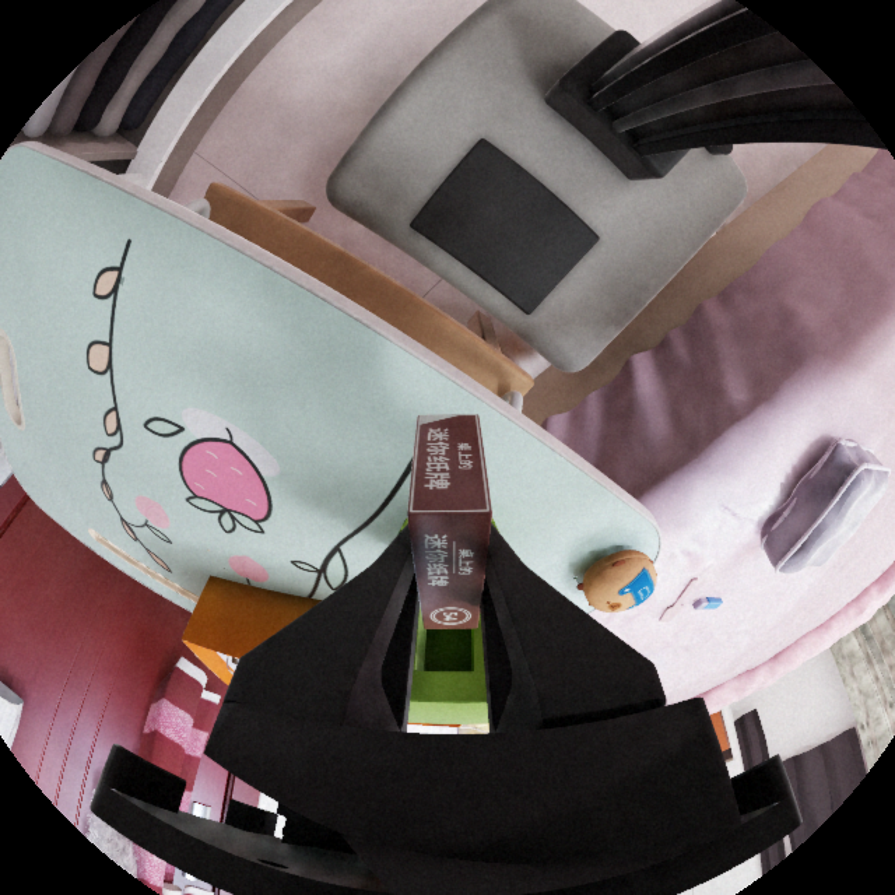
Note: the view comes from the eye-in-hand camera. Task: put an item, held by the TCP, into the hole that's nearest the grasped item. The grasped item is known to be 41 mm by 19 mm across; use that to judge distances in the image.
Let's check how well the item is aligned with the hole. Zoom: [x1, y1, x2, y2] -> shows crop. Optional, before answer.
[260, 430, 650, 820]
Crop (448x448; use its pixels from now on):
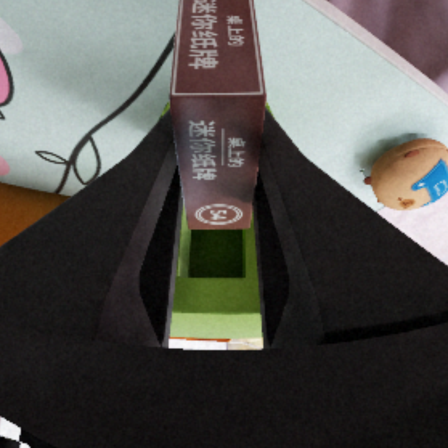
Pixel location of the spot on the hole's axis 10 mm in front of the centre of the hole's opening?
(212, 210)
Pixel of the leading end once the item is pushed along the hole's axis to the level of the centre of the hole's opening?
(219, 210)
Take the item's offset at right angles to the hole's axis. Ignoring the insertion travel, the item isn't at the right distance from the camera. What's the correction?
Bring it closer to the camera.
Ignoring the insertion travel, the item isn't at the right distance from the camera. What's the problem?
It's too far from the camera.
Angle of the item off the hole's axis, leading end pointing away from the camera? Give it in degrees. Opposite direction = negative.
1
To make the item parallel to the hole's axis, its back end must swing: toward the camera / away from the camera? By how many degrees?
away, 1 deg
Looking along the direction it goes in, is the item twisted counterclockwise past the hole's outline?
Yes.
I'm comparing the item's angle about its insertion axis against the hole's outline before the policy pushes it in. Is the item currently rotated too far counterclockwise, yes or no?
Yes.
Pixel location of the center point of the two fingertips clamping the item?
(218, 120)
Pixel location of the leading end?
(218, 174)
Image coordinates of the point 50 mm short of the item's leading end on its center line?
(217, 66)
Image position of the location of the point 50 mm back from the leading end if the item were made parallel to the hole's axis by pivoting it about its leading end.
(213, 63)
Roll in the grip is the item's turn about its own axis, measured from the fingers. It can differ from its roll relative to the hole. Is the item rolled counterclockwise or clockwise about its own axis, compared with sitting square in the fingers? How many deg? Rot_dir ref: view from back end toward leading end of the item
counterclockwise, 1 deg
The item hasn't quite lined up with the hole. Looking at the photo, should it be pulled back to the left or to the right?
It should be pulled back to the left.
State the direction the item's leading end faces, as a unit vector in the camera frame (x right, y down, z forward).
[0.01, 0.79, 0.61]
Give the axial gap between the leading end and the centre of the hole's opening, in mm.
26.1 mm
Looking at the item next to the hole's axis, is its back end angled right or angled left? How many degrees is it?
right, 1 deg
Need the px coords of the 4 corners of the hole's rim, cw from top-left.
(186, 172), (244, 172), (245, 278), (177, 277)
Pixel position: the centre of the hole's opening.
(213, 222)
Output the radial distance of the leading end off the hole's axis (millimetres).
5.5 mm
